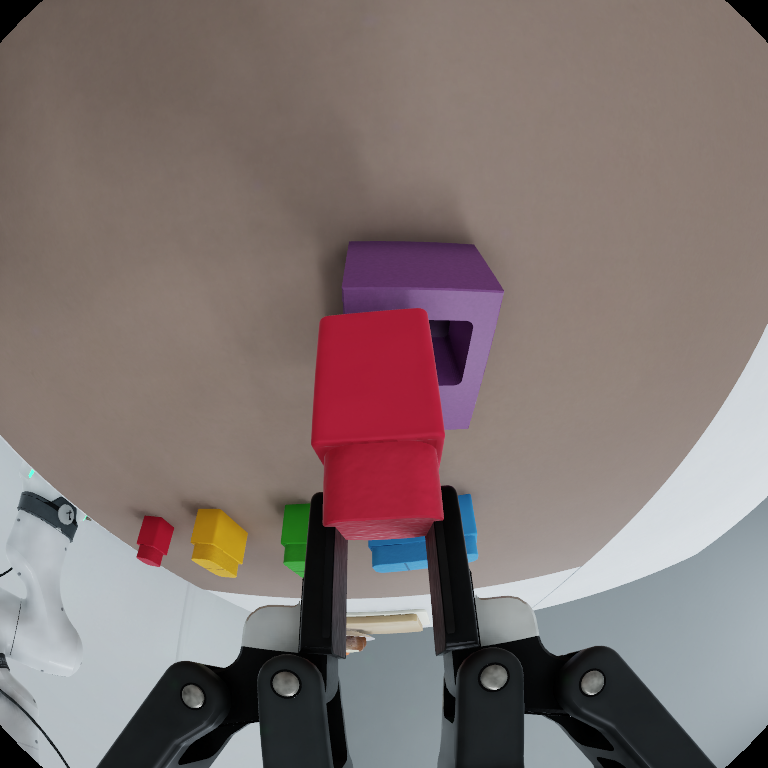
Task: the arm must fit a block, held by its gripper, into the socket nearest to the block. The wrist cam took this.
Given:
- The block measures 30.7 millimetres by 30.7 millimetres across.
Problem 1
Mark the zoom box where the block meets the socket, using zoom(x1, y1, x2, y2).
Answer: zoom(160, 160, 590, 590)
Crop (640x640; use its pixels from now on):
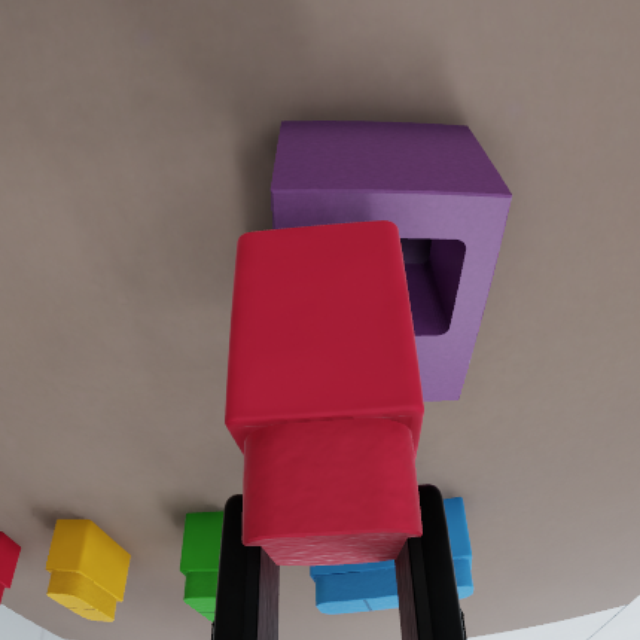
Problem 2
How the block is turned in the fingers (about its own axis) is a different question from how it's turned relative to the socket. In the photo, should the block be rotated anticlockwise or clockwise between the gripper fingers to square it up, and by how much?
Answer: It should be rotated 3° clockwise between the fingers.
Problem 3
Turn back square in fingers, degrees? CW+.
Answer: +3°
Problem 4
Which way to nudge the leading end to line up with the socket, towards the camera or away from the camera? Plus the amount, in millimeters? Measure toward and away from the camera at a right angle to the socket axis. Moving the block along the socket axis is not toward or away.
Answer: away, 18.4 mm
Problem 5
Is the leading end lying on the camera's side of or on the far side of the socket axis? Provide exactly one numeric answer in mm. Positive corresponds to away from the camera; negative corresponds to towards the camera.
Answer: -18.4
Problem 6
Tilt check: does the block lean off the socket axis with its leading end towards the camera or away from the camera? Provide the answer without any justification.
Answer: towards
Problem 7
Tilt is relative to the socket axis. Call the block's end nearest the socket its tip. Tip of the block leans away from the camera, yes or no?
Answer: No
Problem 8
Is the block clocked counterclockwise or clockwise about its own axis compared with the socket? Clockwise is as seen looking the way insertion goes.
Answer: counterclockwise
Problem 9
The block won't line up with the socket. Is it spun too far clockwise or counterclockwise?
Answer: It's spun 6° too far counterclockwise.
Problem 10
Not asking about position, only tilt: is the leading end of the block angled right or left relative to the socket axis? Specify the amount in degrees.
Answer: right, 1°
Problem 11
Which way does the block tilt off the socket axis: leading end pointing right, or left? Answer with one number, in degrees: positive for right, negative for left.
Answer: +1
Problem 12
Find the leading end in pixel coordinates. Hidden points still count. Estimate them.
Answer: (323, 277)
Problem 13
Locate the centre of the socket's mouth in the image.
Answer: (397, 290)
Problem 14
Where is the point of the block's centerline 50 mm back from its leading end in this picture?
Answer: (333, 520)
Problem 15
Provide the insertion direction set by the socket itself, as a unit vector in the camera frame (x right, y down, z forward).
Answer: [-0.03, -0.69, 0.72]
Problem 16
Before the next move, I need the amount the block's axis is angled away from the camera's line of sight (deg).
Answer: 49°
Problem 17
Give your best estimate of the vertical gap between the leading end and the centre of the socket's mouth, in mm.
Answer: 15.4 mm
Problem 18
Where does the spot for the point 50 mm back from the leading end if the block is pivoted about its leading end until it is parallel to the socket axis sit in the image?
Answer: (328, 496)
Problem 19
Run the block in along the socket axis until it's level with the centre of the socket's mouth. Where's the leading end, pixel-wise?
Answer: (322, 237)
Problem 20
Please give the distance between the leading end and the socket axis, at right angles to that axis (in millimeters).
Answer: 24.6 mm
